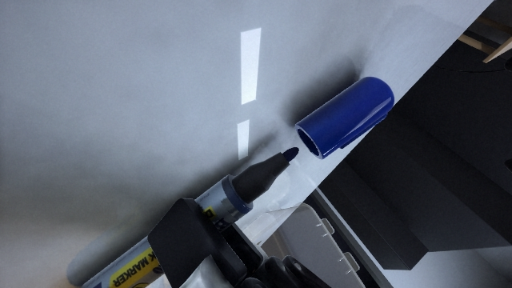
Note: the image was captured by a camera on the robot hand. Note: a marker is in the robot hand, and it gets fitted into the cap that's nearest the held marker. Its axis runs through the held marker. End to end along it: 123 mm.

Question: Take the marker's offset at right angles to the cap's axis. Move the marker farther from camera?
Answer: No
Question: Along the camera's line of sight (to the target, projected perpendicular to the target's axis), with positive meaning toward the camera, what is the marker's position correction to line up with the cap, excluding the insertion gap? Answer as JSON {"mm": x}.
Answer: {"mm": 3.1}
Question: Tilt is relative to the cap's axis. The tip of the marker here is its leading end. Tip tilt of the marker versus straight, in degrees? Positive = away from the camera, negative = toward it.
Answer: -4°
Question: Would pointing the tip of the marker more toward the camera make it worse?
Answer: Yes
